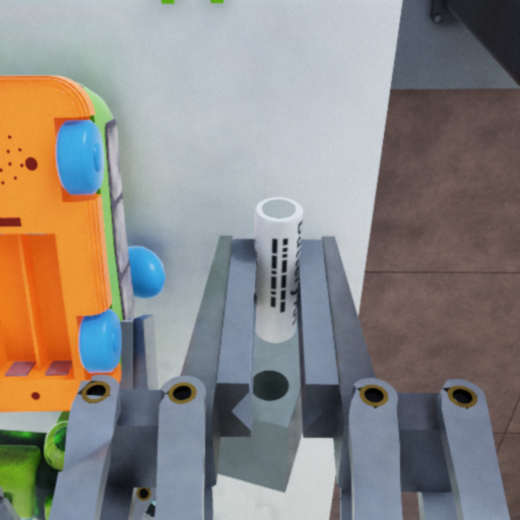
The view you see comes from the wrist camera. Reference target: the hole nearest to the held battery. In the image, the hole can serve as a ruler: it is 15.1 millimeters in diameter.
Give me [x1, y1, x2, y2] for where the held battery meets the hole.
[110, 170, 430, 490]
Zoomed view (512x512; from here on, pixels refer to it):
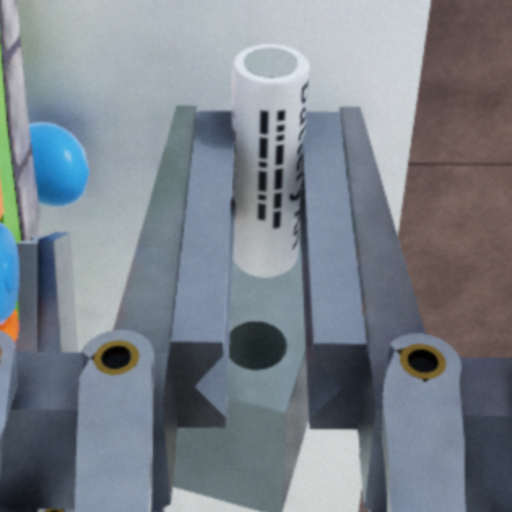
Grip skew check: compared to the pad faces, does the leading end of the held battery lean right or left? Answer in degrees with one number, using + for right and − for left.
-1
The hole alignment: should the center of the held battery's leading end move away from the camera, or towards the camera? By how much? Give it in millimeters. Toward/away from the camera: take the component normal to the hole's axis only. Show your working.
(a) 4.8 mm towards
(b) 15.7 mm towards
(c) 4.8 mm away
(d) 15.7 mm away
Leading end at [264, 259], hole at [255, 345]
Gap along the axis ≈ 33.9 mm
Pushed straight in, it lands at [262, 361]
Its miss has a component of 15.9 px towards the camera
Scale that way ≈ 3.3 px/mm
Offset = 15.9 / 3.3 = 4.8 mm
Answer: c
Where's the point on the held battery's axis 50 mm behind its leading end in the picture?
[270, 62]
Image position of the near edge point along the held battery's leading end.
[264, 282]
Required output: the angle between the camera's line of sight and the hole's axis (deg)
40°
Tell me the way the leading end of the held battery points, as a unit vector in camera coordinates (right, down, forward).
[-0.01, 0.79, 0.61]
